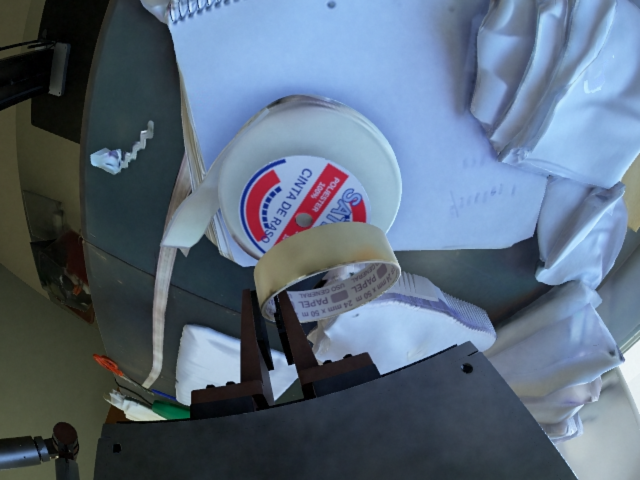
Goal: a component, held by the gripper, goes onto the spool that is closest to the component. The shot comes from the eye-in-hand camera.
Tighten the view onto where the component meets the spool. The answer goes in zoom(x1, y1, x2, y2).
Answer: zoom(190, 130, 470, 410)
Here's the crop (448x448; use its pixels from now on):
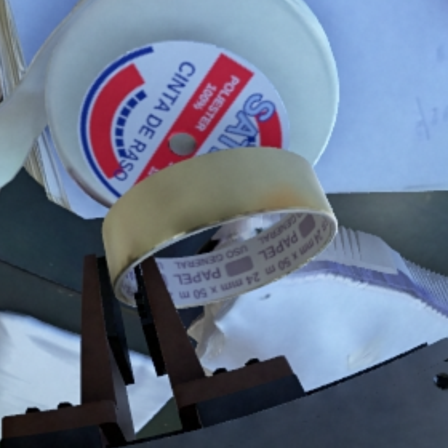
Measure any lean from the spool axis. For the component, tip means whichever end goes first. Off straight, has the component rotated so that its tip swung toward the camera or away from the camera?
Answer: Toward the camera
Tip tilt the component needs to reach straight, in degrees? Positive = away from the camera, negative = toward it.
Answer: +21°
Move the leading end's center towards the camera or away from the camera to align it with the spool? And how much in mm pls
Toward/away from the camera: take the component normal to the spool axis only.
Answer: towards, 17 mm
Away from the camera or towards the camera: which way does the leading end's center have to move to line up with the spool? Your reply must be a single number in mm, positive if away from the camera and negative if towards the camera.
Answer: -17
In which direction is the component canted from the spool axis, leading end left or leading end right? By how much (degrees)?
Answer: left, 18°
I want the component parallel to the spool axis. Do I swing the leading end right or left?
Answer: right
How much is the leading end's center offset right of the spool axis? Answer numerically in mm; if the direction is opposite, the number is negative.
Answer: 12
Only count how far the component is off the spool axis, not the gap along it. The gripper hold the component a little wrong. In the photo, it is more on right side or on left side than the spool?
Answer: Right side
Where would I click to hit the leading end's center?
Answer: (211, 213)
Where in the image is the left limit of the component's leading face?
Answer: (103, 237)
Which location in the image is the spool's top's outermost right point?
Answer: (291, 151)
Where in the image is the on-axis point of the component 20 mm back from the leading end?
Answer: (227, 263)
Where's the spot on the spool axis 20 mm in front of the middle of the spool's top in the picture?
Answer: (179, 176)
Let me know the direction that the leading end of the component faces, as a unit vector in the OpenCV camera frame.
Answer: [-0.27, -0.82, 0.51]
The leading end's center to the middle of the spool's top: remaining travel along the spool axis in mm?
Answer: 18 mm
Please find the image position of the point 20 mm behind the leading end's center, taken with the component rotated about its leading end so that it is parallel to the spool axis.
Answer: (210, 254)
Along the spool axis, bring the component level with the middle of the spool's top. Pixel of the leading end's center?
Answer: (212, 183)
